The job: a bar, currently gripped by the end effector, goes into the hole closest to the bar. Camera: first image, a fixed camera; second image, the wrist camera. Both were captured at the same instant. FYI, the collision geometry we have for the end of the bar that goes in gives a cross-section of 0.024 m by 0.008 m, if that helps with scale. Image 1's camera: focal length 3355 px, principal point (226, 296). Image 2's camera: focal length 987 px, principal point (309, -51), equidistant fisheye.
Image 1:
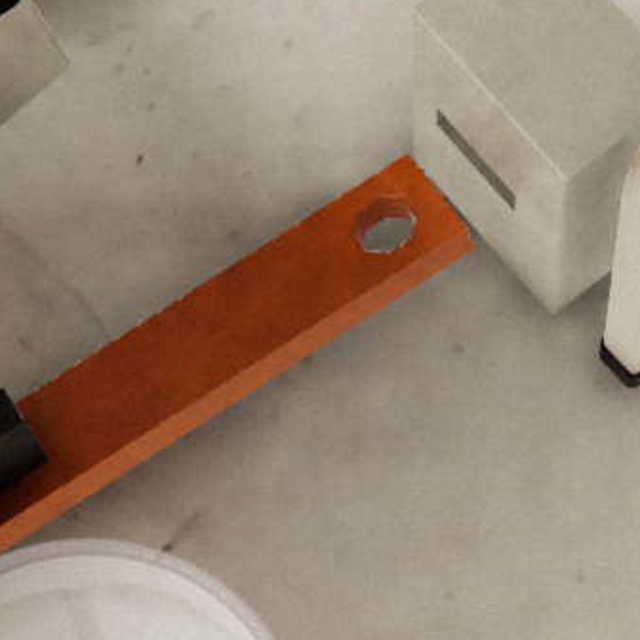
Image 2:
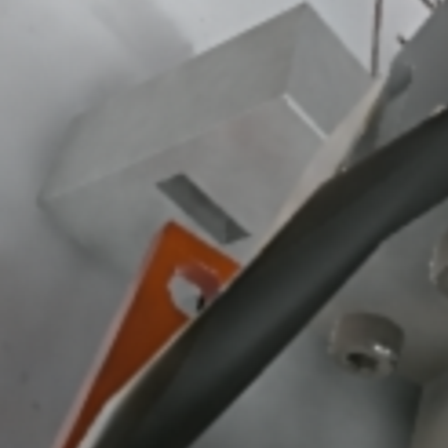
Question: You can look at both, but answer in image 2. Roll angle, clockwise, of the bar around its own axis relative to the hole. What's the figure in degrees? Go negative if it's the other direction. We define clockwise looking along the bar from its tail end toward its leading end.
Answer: -18
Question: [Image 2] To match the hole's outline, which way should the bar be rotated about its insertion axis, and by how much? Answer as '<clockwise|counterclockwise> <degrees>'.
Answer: clockwise 18
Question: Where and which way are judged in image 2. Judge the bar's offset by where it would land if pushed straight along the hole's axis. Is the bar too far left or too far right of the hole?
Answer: right
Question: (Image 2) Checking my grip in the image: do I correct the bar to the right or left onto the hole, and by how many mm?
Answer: Left, 3.3 mm
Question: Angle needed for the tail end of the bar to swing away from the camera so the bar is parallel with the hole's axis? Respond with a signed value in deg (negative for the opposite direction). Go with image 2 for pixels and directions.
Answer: +2
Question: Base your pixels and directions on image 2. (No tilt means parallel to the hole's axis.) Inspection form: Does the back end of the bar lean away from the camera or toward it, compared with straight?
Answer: The back end leans 2° toward the camera.
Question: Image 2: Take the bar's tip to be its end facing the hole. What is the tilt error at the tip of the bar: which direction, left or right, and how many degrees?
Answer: Right, 7°
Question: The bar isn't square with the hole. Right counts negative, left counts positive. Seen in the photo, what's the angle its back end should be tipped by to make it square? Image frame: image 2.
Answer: -7°
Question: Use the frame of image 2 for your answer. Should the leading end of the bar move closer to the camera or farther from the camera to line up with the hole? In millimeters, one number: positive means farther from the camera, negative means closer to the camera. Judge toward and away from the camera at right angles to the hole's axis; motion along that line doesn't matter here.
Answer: -0.5
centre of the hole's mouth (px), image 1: (475, 159)
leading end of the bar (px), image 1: (441, 200)
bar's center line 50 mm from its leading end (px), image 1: (235, 331)
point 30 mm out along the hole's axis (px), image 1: (362, 247)
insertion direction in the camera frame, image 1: [0.78, -0.60, 0.16]
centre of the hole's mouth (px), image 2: (203, 210)
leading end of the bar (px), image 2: (206, 254)
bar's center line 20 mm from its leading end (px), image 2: (177, 321)
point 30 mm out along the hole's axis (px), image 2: (174, 315)
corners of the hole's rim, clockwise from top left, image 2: (153, 184), (182, 172), (251, 236), (222, 246)
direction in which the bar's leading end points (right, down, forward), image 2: [0.24, -0.51, 0.83]
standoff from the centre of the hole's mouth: 11.6 mm
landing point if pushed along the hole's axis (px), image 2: (216, 215)
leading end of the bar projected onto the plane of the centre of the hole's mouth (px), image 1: (484, 166)
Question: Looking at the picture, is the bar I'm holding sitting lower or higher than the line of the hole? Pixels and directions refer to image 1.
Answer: lower
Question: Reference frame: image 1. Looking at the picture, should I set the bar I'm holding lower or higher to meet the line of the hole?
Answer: higher
